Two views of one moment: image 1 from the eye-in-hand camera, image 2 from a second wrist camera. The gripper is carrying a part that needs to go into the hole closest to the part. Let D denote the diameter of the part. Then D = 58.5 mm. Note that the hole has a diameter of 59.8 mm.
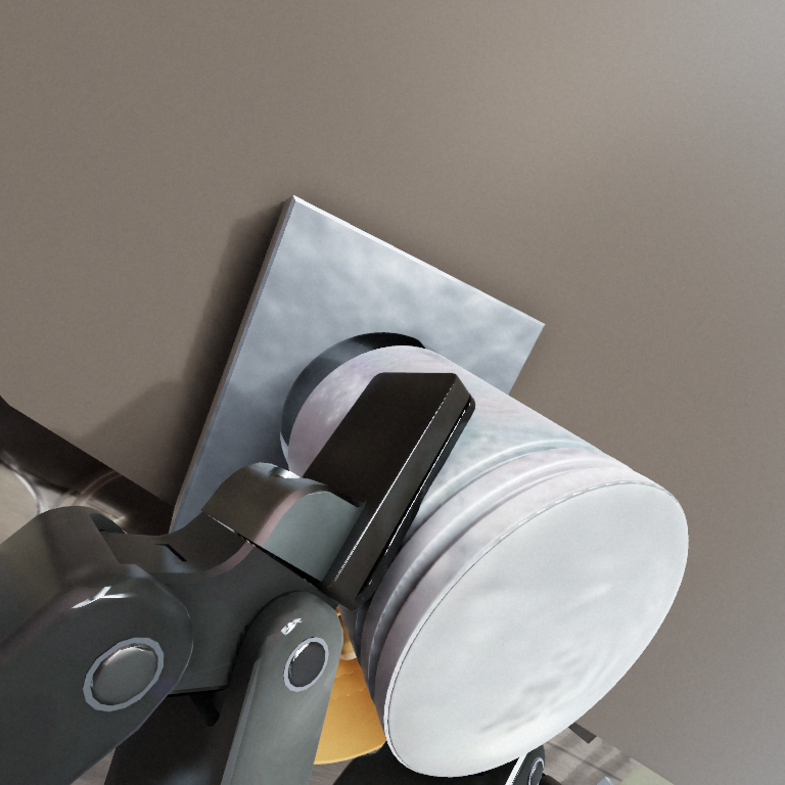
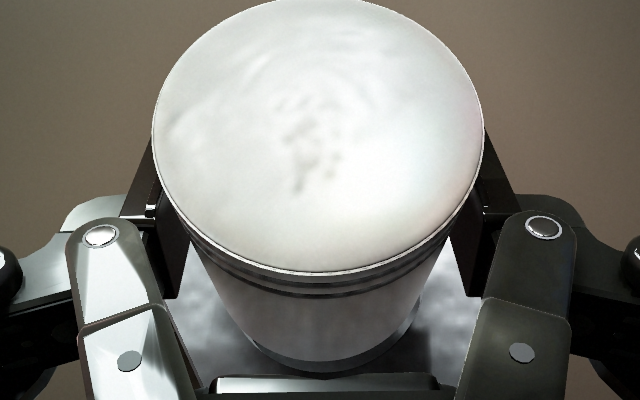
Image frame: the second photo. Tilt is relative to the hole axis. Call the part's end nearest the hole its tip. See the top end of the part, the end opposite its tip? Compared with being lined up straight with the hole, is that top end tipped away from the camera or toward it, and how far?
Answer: Away from the camera, 1.9 degrees.

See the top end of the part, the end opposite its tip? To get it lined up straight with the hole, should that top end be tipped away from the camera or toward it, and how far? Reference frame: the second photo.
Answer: Toward the camera, 1.9 degrees.

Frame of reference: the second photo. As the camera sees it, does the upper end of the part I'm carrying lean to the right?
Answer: Yes
